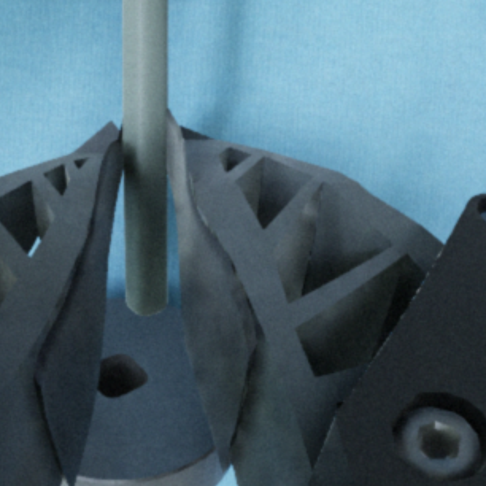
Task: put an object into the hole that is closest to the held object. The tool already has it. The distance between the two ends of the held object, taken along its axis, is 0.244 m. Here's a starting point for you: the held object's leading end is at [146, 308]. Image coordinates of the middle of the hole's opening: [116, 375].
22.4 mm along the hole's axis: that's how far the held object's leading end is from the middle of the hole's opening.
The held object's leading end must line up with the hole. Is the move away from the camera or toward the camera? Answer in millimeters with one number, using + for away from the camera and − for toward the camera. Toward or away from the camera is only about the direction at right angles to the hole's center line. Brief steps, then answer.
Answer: Leading end at [146, 308], hole at [116, 375]
Gap along the axis ≈ 22.4 mm
Pushed straight in, it lands at [146, 385]
Its miss has a component of 10.6 px toward the camera
Scale that way ≈ 3.22 px/mm
Offset = 10.6 / 3.22 = 3.3 mm
=> 3.3
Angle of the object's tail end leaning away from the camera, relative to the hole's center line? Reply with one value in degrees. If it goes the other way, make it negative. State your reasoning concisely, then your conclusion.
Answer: If it were straight, the object would be seen about 50° from end-on
It's seen about 60° from end-on
Its tail end leans 60 - 50 = 10° away from the camera, so its leading end points toward the camera
=> 10
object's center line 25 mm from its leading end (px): [145, 187]
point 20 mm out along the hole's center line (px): [113, 307]
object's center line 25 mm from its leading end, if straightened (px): [147, 196]
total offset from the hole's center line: 7.3 mm
